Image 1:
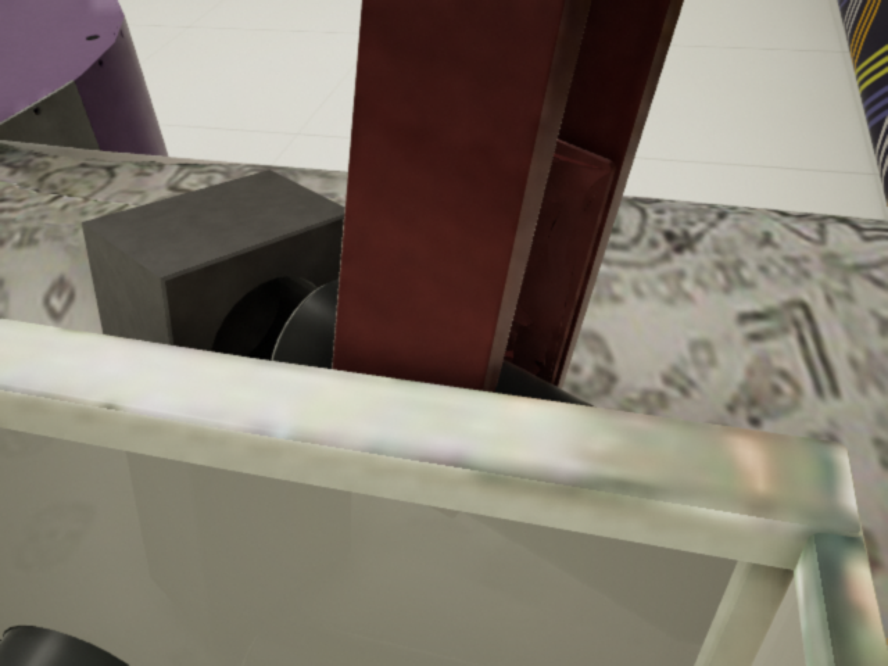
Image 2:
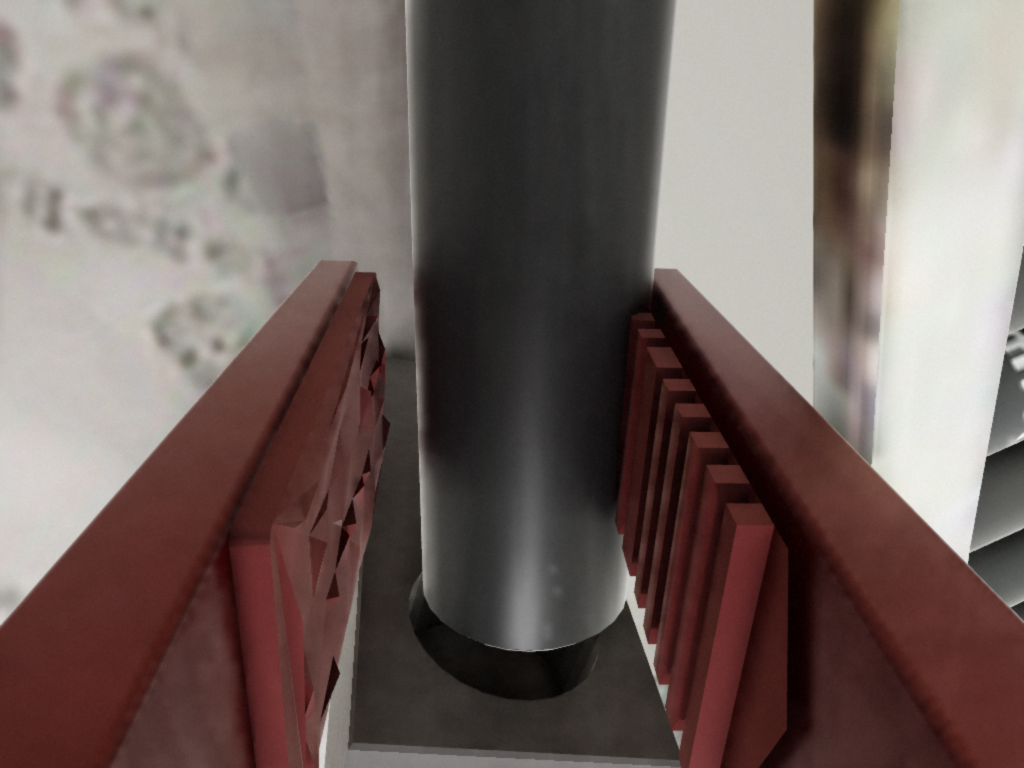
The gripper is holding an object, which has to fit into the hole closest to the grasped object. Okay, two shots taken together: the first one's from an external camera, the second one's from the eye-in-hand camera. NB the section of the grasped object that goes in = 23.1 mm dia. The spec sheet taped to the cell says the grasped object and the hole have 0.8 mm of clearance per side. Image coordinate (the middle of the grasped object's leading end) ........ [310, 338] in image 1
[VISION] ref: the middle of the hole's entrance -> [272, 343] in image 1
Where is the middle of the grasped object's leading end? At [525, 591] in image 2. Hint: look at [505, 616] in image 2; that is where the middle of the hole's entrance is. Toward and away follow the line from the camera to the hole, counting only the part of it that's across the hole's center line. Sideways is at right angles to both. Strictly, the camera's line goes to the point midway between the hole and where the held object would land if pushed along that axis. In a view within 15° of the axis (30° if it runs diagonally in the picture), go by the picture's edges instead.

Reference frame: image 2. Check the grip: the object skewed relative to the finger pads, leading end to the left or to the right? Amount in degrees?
1° right

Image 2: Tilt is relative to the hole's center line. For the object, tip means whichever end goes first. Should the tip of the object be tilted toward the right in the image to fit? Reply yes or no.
no

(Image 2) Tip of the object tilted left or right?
Right

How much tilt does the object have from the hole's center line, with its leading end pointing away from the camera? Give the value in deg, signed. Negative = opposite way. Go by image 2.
-3

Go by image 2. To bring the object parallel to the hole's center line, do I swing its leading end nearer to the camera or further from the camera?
further

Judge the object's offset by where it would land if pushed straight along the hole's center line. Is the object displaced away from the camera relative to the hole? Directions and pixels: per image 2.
No

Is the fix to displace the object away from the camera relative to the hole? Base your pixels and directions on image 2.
Yes
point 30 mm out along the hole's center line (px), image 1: [393, 426]
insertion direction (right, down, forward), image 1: [-0.73, -0.41, 0.55]
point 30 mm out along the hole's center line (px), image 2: [576, 418]
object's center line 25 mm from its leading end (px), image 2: [531, 389]
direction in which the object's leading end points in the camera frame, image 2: [-0.02, 0.93, 0.36]
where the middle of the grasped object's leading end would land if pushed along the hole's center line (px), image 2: [504, 649]
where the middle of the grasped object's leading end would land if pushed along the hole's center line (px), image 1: [275, 315]
